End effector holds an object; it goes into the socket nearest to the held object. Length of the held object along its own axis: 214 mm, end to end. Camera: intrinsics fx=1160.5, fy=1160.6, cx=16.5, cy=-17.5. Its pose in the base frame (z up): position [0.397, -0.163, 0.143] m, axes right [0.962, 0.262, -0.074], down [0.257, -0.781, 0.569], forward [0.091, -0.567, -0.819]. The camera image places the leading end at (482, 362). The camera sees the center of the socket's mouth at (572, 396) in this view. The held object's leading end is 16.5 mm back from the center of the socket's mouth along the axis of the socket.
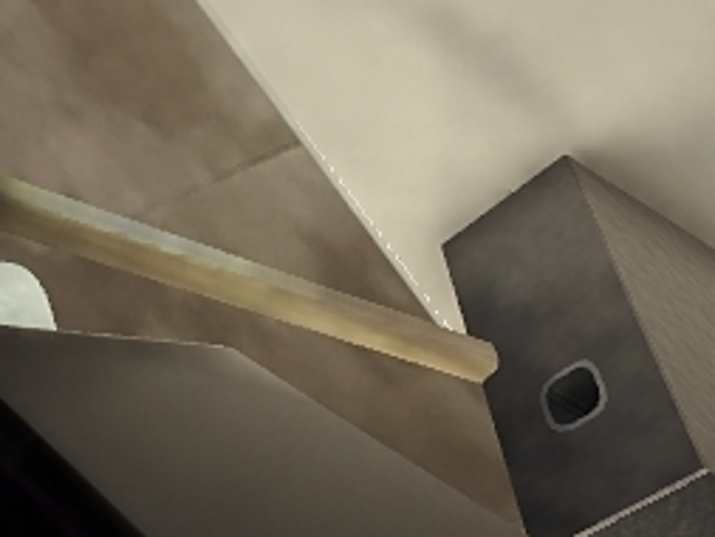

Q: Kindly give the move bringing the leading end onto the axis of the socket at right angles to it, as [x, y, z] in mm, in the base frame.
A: [0.4, 1.2, -1.5]
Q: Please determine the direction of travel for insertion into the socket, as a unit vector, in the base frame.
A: [0.95, -0.31, 0.00]
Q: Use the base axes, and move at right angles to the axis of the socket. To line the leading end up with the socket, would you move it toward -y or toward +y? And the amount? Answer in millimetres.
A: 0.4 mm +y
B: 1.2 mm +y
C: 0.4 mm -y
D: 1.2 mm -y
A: B
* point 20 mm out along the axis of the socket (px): (467, 337)
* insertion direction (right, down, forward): [0.83, 0.49, 0.26]
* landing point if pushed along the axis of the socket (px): (568, 409)
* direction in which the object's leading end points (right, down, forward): [0.88, 0.36, 0.31]
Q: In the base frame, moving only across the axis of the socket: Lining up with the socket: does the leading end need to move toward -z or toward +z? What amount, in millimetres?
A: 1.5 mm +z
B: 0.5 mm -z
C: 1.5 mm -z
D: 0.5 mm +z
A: C
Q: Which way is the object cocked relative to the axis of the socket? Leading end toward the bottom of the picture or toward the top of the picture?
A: up
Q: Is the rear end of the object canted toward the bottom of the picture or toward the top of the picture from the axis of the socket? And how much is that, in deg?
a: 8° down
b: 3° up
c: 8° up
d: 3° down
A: a
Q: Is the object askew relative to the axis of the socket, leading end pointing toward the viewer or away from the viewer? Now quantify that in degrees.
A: away, 2°
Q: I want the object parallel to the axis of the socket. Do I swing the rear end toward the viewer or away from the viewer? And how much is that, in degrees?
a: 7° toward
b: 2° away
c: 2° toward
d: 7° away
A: b
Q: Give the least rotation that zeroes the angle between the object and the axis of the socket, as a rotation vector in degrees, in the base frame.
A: [-2, -6, -5]
